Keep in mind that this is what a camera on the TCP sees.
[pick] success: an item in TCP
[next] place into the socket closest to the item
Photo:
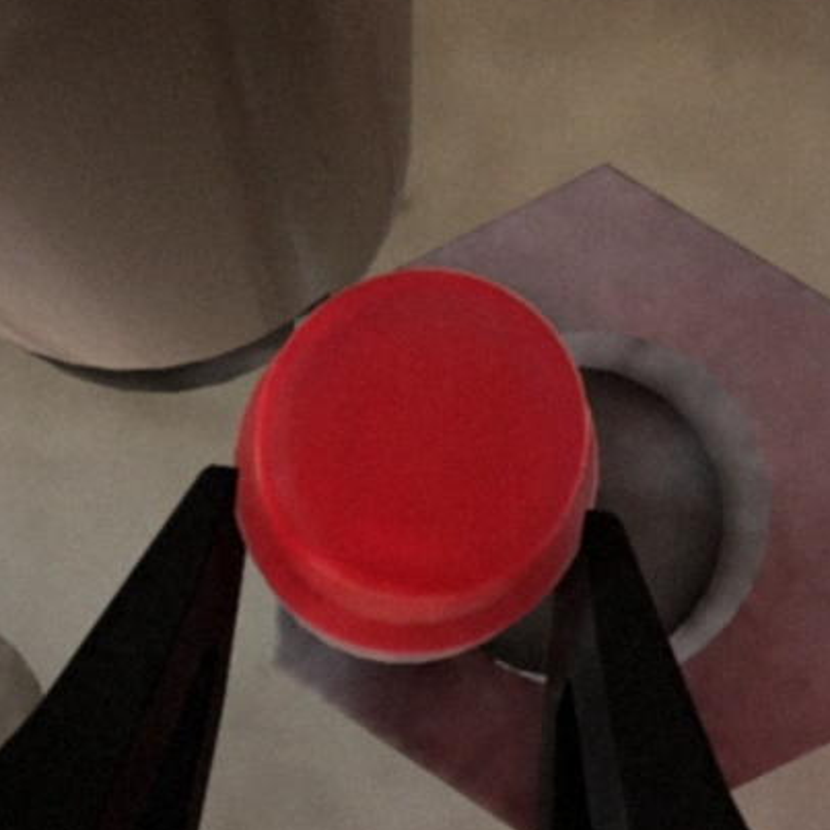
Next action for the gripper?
Tilt the item's tail end 6° down in the image, pivoting on its leading end. Move the item 20.6 mm right. Then push it straight in.
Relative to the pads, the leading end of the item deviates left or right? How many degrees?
0°
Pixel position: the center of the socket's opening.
(590, 508)
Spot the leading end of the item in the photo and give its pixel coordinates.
(407, 498)
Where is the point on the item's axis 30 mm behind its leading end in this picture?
(418, 425)
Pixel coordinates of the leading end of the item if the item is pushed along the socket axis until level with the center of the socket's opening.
(407, 506)
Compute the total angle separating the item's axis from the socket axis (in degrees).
6°
